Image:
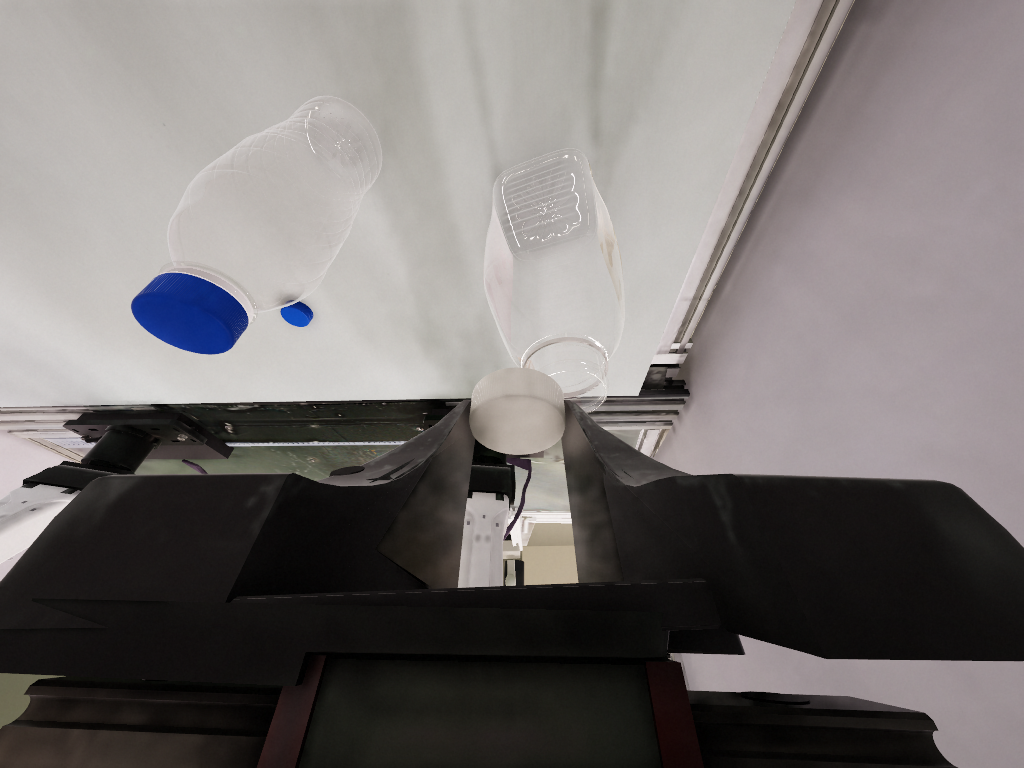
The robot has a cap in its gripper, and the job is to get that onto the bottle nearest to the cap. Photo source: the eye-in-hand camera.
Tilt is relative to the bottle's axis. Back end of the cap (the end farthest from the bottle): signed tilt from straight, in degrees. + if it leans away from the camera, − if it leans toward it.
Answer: -6°

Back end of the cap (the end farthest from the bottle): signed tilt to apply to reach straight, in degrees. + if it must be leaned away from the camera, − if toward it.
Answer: 6°

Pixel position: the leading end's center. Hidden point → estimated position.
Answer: (517, 401)

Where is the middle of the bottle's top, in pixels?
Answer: (567, 396)

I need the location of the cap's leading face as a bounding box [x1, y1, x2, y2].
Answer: [471, 367, 563, 429]

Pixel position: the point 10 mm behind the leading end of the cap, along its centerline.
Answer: (517, 418)

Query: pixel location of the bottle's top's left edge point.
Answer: (527, 398)

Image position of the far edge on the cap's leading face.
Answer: (521, 429)

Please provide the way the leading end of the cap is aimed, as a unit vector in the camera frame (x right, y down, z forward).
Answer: [0.03, -0.70, 0.71]

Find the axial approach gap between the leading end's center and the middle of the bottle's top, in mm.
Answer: 2.9

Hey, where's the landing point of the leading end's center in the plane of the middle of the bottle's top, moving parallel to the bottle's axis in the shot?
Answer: (517, 396)
